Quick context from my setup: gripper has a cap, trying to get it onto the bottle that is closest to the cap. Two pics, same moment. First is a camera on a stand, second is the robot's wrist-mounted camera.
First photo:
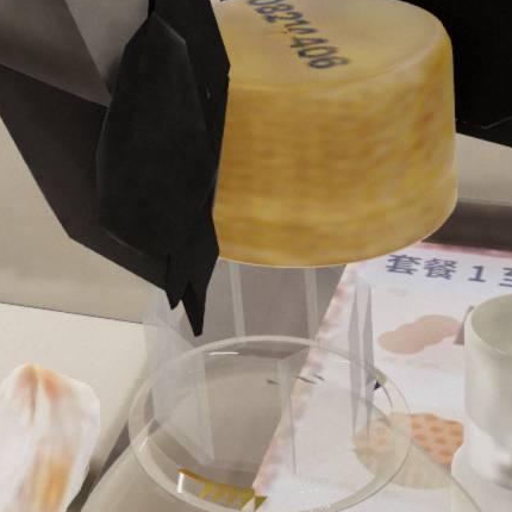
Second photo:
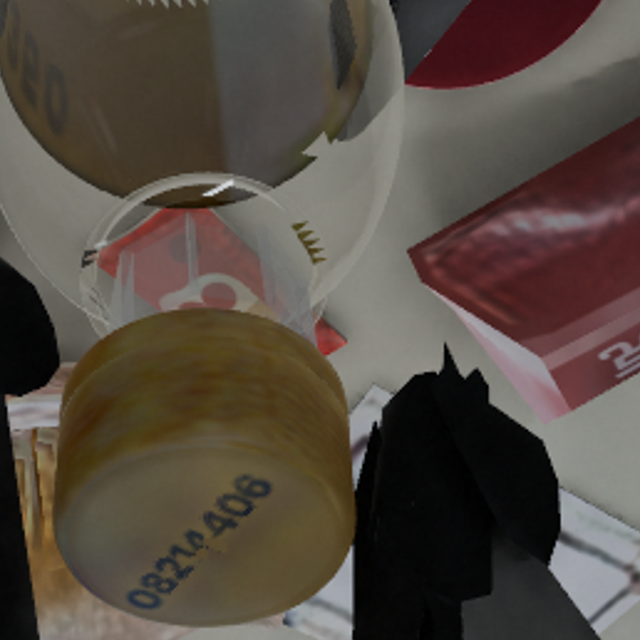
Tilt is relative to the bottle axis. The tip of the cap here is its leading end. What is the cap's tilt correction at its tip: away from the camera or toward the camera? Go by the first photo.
The tip needs 3° away from the camera.

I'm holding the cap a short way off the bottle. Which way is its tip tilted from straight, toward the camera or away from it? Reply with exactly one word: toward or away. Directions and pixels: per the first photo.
toward

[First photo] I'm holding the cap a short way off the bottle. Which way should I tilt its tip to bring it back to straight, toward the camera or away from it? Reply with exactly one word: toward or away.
away

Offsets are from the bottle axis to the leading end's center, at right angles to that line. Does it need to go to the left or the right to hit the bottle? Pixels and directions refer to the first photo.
left

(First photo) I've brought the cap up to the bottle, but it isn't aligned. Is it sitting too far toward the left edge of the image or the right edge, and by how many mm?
The right edge, 4.8 mm

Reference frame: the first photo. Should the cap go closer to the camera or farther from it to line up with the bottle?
Farther

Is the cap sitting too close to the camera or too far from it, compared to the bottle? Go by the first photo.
Too close
